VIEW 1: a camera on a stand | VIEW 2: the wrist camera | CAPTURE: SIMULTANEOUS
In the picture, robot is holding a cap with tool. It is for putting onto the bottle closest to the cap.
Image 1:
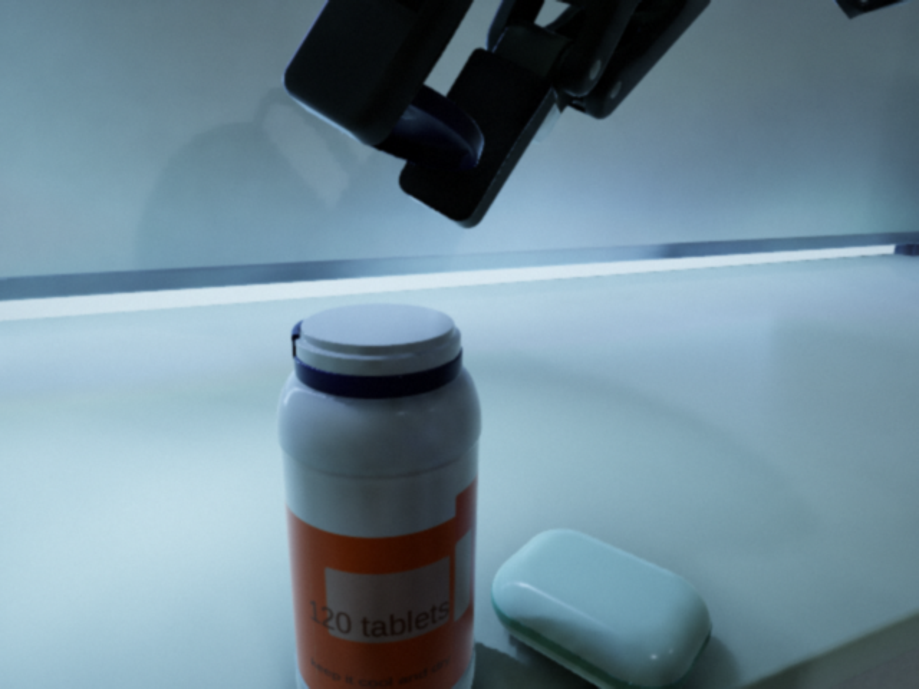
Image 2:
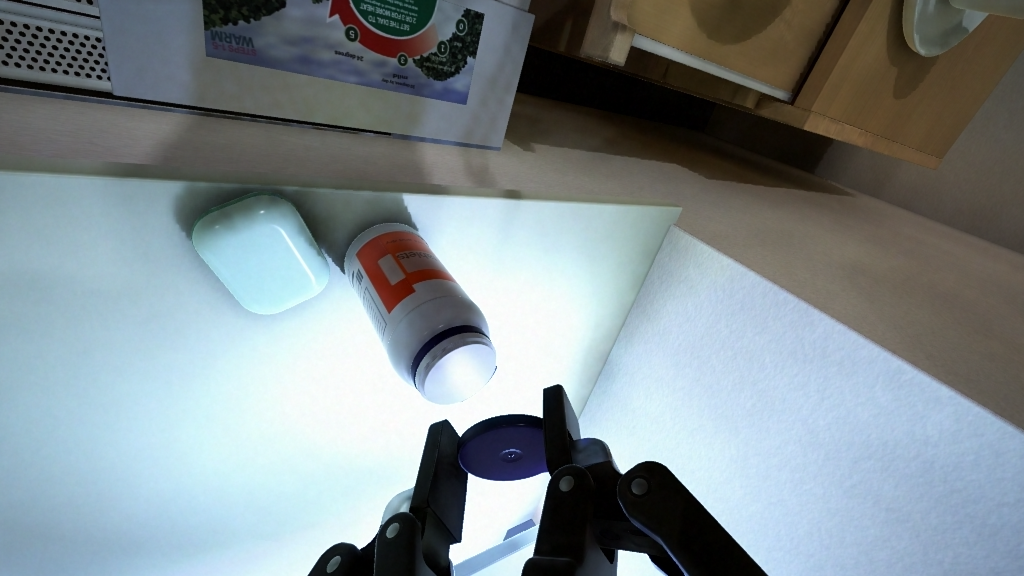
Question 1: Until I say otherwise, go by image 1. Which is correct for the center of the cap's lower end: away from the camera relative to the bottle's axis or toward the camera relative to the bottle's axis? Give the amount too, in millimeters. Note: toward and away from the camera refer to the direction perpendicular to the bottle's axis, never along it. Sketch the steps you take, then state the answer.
Image 1: leading end at (385, 128), bottle at (378, 321)
Image 2: leading end at (511, 444), bottle at (462, 376)
Let g be the gap along the axis, d the offset away from image 1's camera, and s the offset to the right in image 1
s ≈ 2.1 mm
In image 1 it looks 39.1 mm out along the axis: 0.96 g + 0.28 d = 39.1
In image 2 it looks 1.6 mm across the axis (right is positive): -0.78 d - 0.63 s = 1.6
Solving: g = 41.8 mm, d = -3.7 mm
Final answer: Toward, 3.7 mm
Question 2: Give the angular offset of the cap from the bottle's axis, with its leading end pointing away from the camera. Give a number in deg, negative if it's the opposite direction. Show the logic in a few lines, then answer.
If it were straight, the cap would be seen about 91° from end-on
It's seen about 107° from end-on
Its tail end leans 107 - 91 = 16° away from the camera, so its leading end points toward the camera
Final answer: -16
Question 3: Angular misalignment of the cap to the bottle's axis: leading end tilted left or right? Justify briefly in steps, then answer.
Leading end at (385, 128)
10 mm back along its center line: (402, 83)
If it were straight, that would be at (385, 75)
The difference has a component of 17.9 px right
At about 5.0 px/mm, that's 17.9 / 5.0 = 3.6 mm
Its tail end leans asin(3.6 / 10) = 21° that way, so its leading end points left
Final answer: Left
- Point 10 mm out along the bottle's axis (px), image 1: (378, 278)
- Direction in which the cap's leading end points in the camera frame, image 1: [-0.34, 0.94, -0.02]
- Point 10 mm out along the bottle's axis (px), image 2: (472, 391)
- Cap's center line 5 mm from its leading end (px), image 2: (512, 457)
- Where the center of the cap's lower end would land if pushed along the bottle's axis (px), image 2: (462, 369)
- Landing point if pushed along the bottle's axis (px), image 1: (388, 325)
